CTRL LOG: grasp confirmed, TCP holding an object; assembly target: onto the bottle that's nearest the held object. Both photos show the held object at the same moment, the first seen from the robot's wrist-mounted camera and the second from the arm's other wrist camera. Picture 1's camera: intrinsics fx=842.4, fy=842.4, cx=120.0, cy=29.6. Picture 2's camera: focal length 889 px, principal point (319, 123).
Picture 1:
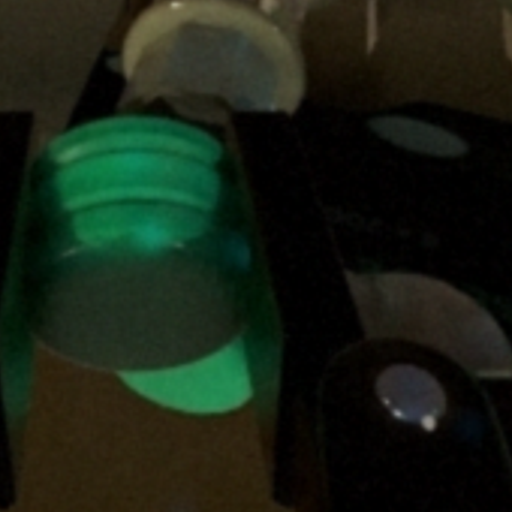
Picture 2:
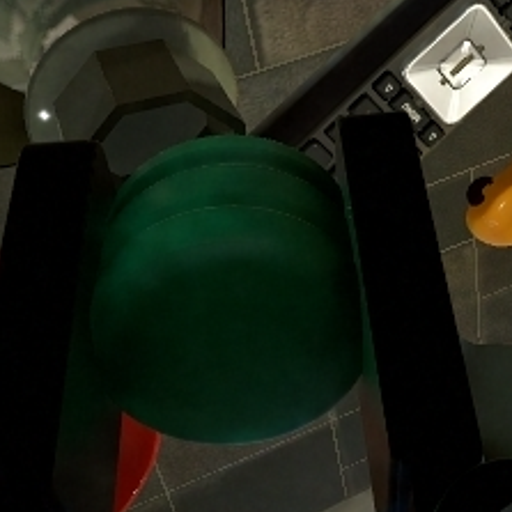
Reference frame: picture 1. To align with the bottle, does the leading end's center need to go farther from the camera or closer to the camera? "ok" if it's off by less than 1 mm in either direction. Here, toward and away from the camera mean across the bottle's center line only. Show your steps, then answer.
Picture 1: leading end at (134, 188), bottle at (187, 145)
Picture 2: leading end at (231, 237), bottle at (165, 172)
Let g be the gap along the axis, d the offset away from picture 1's camera, and s the offset to the right in picture 1
s ≈ -4.5 mm
In picture 1 it looks 6.8 mm out along the axis: 0.73 g + 0.69 d + 0.02 s = 6.8
In picture 2 it looks 9.0 mm out along the axis: 0.58 g - 0.74 d - 0.34 s = 9.0
Solving: g = 10.9 mm, d = -1.5 mm
Final answer: farther

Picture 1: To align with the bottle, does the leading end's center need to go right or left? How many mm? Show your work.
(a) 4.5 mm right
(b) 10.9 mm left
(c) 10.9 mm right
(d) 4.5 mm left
Leading end at (134, 188), bottle at (187, 145)
Gap along the axis ≈ 10.9 mm
Pushed straight on, it lands at (156, 126)
Its miss has a component of 35.1 px left
Scale that way ≈ 7.76 px/mm
Offset = 35.1 / 7.76 = 4.5 mm
Final answer: a

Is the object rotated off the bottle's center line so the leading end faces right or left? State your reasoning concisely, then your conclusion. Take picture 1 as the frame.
Leading end at (134, 188)
10 mm back along its center line: (134, 260)
If it were straight, that would be at (109, 255)
The difference has a component of 25.0 px right
At about 9.1 px/mm, that's 25.0 / 9.1 = 2.7 mm
Its tail end leans asin(2.7 / 10) = 16° that way, so its leading end points left
Final answer: left

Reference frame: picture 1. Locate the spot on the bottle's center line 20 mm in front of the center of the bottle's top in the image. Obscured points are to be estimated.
(147, 270)

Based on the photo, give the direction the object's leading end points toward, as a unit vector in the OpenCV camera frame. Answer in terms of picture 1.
[0.01, -0.64, 0.77]

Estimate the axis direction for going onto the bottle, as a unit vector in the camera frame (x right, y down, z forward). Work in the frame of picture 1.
[0.28, -0.59, 0.75]

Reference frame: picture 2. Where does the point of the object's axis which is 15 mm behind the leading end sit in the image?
(233, 339)

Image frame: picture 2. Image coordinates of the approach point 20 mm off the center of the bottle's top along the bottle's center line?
(215, 286)

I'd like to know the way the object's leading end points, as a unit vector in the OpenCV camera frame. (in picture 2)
[-0.10, -0.50, 0.86]

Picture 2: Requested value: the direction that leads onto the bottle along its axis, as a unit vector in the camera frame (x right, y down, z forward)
[-0.37, -0.49, 0.79]

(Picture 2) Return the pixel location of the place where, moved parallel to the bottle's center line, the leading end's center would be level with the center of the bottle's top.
(203, 181)

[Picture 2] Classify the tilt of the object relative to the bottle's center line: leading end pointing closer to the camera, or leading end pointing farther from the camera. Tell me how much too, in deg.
farther, 6°

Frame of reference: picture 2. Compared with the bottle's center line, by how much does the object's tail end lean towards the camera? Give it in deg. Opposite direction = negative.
6
